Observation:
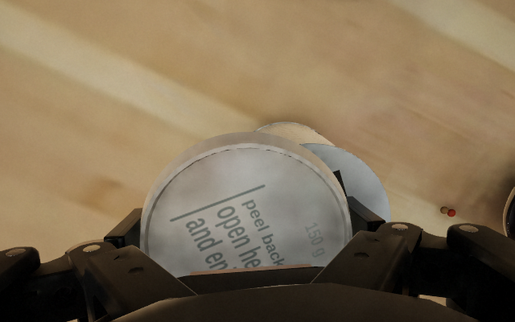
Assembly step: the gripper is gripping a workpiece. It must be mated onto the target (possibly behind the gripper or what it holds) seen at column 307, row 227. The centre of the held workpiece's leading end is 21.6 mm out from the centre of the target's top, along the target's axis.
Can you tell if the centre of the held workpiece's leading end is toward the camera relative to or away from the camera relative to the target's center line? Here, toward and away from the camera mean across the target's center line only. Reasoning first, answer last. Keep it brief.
Leading end at (247, 234), target at (307, 227)
Gap along the axis ≈ 21.6 mm
Pushed straight on, it lands at (246, 215)
Its miss has a component of 28.0 px toward the camera
Scale that way ≈ 2.14 px/mm
Offset = 28.0 / 2.14 = 13.1 mm
Answer: Toward

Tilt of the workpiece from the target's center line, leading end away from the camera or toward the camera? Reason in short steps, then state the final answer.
Leading end at (247, 234)
10 mm back along its center line: (247, 247)
If it were straight, that would be at (247, 245)
The difference has a component of 1.8 px away from the camera
At about 2.66 px/mm, that's 1.8 / 2.66 = 0.7 mm
Its tail end leans asin(0.7 / 10) = 4° that way, so its leading end points toward the camera
Answer: Toward
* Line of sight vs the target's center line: 24°
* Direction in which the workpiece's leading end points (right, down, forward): [-0.06, -0.26, 0.96]
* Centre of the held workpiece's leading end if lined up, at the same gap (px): (318, 248)
